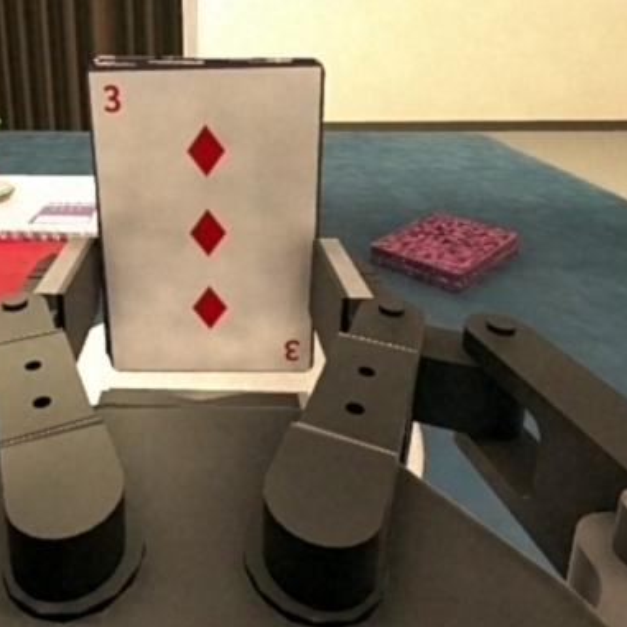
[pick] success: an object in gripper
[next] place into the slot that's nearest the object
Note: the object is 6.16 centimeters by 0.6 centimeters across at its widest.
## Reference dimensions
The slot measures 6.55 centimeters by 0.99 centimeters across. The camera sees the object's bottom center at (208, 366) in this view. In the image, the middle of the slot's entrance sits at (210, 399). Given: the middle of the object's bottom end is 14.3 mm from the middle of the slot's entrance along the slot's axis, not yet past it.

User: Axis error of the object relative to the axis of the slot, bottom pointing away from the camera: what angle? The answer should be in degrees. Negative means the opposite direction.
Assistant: 3

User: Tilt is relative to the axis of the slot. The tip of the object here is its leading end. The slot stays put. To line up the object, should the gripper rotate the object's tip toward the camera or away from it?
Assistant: Rotate the tip 3° toward the camera.

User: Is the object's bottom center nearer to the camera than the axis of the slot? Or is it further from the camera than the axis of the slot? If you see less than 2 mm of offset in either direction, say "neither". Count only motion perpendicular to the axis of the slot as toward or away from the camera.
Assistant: nearer

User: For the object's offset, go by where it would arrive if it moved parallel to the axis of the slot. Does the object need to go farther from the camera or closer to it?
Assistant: Farther from the camera, by 4 mm.
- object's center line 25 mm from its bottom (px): (207, 292)
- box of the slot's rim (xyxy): [108, 387, 319, 413]
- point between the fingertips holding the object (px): (203, 273)
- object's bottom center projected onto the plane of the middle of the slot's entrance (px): (208, 407)
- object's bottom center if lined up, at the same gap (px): (210, 359)
